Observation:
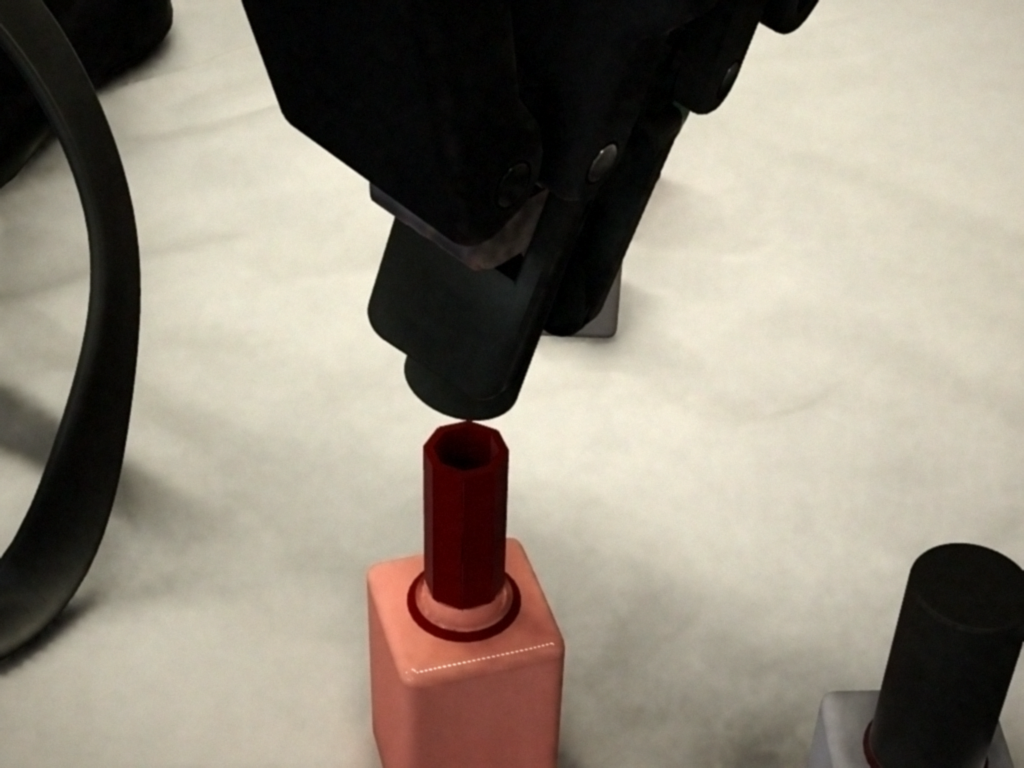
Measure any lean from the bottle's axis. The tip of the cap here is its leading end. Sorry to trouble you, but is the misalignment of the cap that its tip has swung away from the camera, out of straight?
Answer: Yes

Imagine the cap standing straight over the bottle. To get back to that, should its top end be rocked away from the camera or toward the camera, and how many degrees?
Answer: Away from the camera, 3 degrees.

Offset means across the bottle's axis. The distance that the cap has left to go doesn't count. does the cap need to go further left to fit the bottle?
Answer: no

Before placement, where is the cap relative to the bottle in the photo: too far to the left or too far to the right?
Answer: It's too far to the left.

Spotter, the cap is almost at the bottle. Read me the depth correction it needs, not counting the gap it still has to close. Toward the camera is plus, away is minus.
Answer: -1.3 mm

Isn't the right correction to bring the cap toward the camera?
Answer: No

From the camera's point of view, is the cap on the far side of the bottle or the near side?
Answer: The near side

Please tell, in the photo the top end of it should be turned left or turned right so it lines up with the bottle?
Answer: left

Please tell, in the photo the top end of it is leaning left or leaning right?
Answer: right

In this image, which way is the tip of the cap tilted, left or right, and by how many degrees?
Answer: Left, 14 degrees
